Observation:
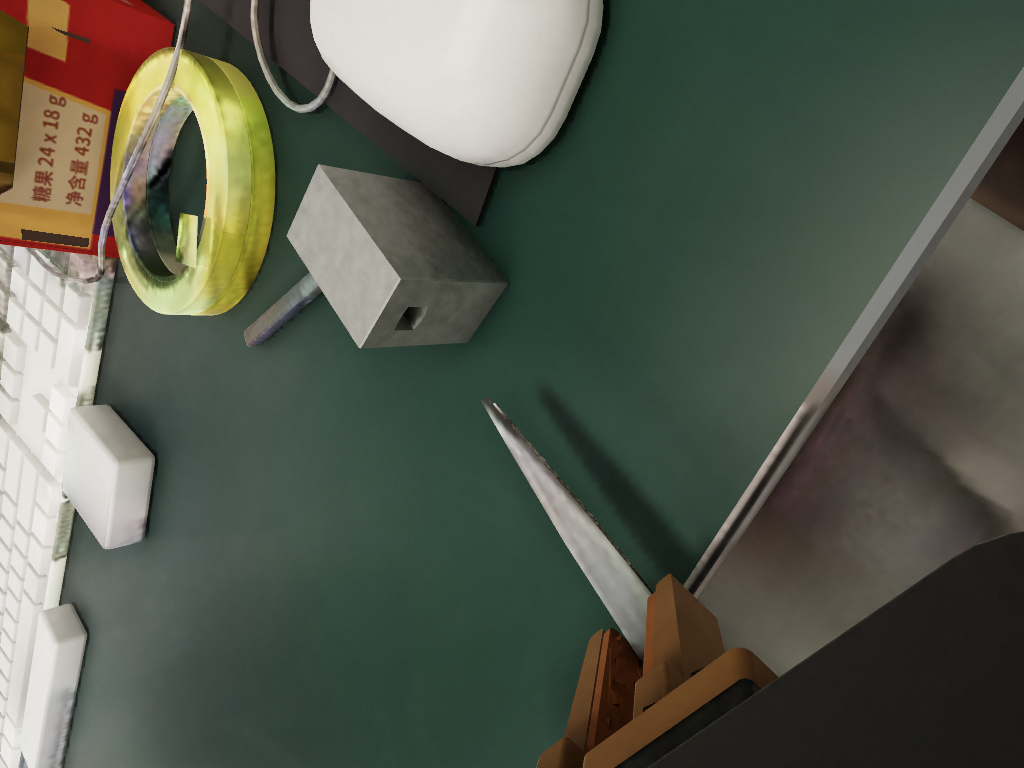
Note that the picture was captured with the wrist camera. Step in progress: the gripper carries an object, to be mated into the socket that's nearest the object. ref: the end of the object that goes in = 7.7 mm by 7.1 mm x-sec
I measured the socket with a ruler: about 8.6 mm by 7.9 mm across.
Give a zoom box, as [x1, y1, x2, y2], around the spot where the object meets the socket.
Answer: [350, 180, 650, 480]
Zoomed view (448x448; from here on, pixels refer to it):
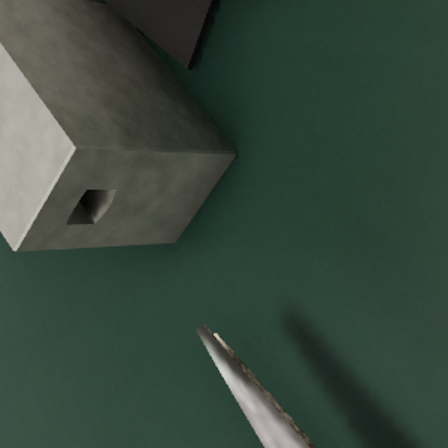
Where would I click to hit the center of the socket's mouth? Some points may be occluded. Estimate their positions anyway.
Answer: [92, 207]
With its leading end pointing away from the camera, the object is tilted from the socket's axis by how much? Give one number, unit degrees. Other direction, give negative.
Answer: 1
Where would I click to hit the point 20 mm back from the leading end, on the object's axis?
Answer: [274, 425]
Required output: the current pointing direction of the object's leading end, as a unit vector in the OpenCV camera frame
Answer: [-0.55, -0.73, 0.41]
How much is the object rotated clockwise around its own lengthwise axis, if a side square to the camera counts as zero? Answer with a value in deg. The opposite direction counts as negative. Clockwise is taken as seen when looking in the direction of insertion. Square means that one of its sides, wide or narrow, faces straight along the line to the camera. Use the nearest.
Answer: -9
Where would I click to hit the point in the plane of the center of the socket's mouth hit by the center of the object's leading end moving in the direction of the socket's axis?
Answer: [112, 200]
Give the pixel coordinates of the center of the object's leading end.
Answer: [207, 331]
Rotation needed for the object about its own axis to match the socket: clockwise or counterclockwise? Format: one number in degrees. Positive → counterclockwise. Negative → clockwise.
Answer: 28
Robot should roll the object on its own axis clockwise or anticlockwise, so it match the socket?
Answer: anticlockwise
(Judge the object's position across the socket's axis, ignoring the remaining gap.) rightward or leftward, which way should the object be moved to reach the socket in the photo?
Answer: leftward
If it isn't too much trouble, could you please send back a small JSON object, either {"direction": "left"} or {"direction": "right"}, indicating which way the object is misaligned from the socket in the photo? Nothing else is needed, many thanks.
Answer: {"direction": "right"}
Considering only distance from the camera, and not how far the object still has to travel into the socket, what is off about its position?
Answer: It is too far from the camera
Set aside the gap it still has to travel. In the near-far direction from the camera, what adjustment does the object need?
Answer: Move it nearer the camera.
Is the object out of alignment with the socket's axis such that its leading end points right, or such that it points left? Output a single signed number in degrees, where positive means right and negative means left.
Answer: 0
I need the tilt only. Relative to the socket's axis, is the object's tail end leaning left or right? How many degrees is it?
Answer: 0°
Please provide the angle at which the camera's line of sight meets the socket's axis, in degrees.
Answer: 58°
